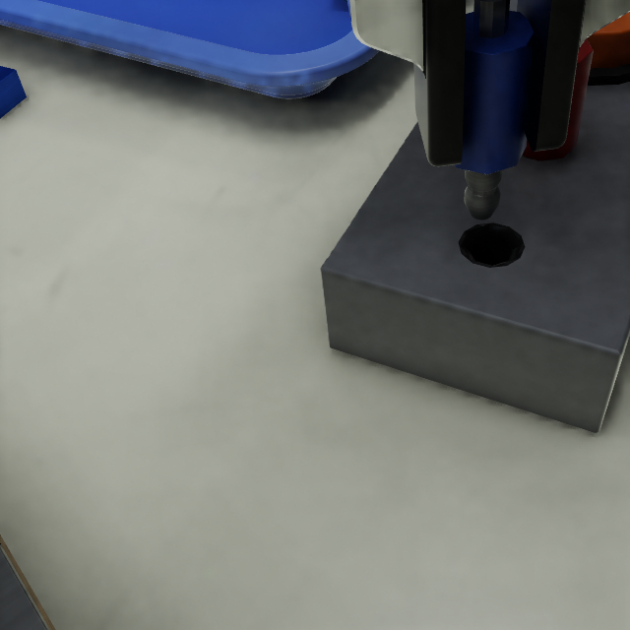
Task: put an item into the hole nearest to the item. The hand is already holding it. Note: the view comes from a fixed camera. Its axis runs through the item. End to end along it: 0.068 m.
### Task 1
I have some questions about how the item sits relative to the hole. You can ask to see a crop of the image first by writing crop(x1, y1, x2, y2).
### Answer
crop(370, 80, 600, 310)
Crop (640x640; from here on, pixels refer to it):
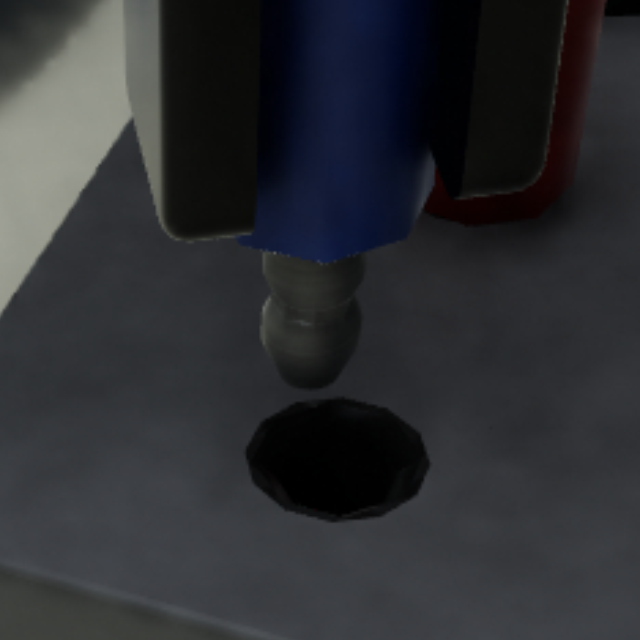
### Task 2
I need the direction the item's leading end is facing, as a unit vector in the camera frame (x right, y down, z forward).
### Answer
[0.11, 0.67, 0.74]
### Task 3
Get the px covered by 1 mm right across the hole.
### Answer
12.0
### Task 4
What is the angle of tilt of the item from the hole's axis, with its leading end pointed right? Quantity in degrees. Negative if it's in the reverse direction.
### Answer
1
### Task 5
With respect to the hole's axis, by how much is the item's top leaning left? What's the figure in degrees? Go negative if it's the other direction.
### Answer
1
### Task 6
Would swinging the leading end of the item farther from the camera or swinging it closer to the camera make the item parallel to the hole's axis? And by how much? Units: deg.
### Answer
0°
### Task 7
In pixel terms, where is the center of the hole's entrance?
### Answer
(337, 458)
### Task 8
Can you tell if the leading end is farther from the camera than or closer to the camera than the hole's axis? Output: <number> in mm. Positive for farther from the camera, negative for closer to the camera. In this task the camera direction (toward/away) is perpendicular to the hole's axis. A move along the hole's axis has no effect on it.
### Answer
1.0
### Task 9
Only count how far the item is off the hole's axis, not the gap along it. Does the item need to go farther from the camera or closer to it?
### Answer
Closer to the camera, by 1.0 mm.
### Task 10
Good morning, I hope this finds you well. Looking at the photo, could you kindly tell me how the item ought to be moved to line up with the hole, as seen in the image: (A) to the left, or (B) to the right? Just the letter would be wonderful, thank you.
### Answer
B
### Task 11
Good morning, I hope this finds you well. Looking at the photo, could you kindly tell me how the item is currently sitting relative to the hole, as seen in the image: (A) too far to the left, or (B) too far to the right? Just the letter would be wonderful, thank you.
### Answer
A
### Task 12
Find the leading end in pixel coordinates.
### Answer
(309, 372)
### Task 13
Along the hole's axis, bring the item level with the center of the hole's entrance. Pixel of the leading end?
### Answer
(302, 447)
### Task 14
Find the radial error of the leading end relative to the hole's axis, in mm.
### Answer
3.1
